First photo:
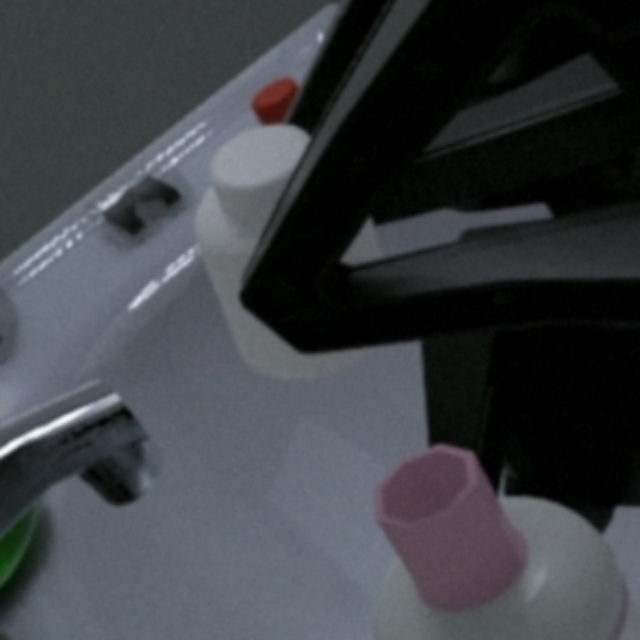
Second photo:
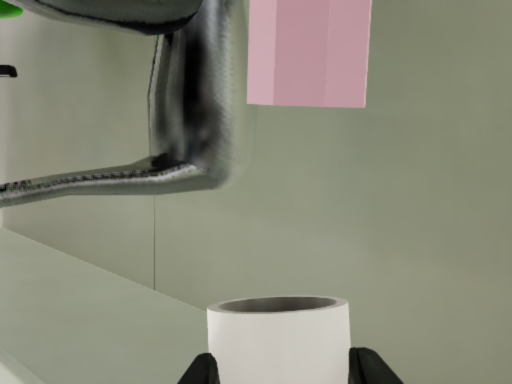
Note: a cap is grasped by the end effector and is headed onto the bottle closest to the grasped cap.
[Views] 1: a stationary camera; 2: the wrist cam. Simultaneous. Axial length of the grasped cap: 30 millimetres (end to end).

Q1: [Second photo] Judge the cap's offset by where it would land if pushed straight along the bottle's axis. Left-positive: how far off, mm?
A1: 3.6 mm

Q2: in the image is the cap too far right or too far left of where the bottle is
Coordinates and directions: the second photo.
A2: too far left

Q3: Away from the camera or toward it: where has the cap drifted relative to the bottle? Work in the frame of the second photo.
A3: Away from it

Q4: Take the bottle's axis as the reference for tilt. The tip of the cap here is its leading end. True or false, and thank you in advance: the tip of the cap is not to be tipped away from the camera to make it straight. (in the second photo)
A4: True

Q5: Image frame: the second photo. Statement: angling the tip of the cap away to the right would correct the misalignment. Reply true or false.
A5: true

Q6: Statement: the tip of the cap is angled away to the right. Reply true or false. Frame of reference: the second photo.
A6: false

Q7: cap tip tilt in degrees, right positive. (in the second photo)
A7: -5
